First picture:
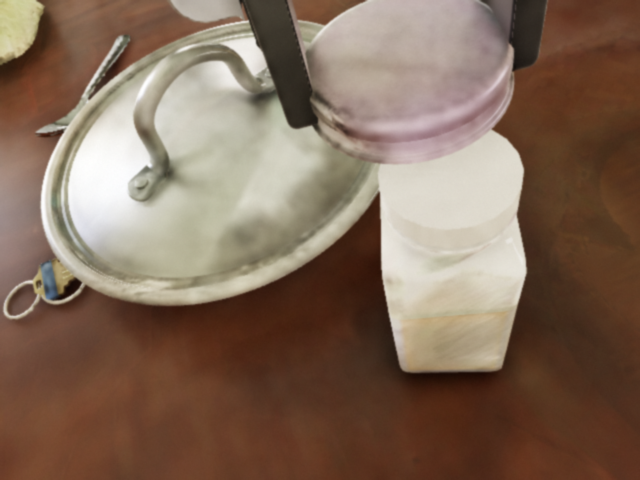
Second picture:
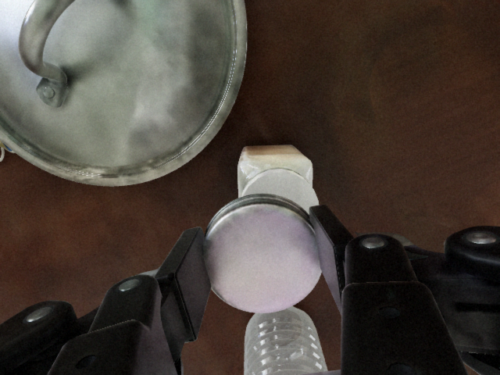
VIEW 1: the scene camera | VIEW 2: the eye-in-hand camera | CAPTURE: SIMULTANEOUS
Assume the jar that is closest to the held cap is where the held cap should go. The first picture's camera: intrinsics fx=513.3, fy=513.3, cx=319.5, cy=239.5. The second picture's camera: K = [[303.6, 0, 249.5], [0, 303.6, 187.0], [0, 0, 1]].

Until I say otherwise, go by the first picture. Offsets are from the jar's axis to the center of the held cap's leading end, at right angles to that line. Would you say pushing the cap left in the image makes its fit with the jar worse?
Yes
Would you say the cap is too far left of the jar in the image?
Yes
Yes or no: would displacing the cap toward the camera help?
No
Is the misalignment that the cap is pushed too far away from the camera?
No
